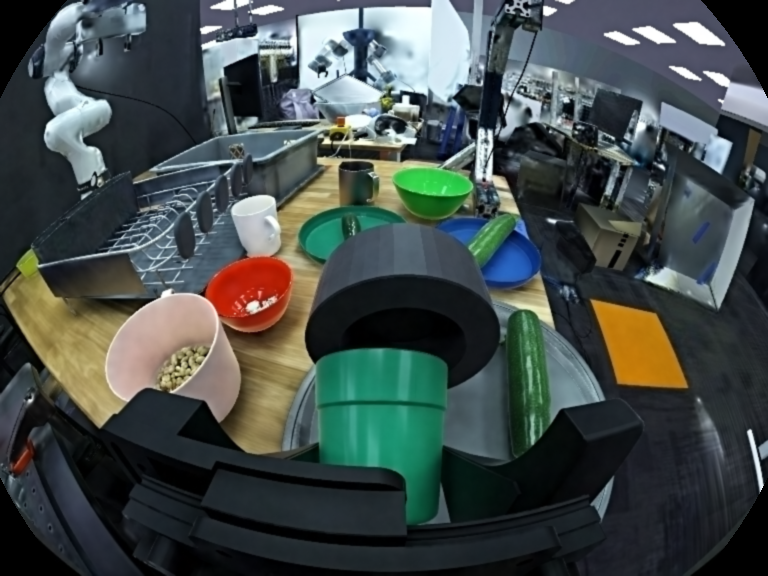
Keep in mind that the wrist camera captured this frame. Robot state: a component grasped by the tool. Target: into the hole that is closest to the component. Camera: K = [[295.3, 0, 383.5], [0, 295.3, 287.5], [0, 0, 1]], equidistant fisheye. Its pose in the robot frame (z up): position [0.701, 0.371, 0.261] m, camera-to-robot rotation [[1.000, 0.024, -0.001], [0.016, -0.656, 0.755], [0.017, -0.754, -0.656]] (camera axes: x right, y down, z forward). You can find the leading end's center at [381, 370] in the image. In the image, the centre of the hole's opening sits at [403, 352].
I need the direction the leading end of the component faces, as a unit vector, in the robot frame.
[-0.01, 0.96, 0.28]
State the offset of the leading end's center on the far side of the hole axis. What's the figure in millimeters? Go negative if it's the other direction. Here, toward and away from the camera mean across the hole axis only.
1.2
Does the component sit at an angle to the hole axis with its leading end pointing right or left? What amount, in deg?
0°
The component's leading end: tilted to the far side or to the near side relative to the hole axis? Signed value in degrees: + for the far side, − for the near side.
-16
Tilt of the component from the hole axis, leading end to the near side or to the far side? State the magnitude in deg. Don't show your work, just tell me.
16° to the near side
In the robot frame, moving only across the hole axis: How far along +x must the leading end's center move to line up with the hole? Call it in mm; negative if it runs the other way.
12.6
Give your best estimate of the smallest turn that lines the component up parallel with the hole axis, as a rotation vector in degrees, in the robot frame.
[-16, 0, -1]
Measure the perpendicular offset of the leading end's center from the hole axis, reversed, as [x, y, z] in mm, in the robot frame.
[12.6, 0.0, 1.7]
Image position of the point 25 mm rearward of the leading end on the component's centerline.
[380, 413]
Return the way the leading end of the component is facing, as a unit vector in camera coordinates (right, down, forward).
[0.01, -0.84, 0.54]
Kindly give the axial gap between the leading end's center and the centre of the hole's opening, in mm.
12.0
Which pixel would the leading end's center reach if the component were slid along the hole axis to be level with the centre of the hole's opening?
[381, 353]
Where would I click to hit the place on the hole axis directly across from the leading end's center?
[403, 369]
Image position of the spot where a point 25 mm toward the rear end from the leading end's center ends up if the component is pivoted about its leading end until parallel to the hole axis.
[380, 409]
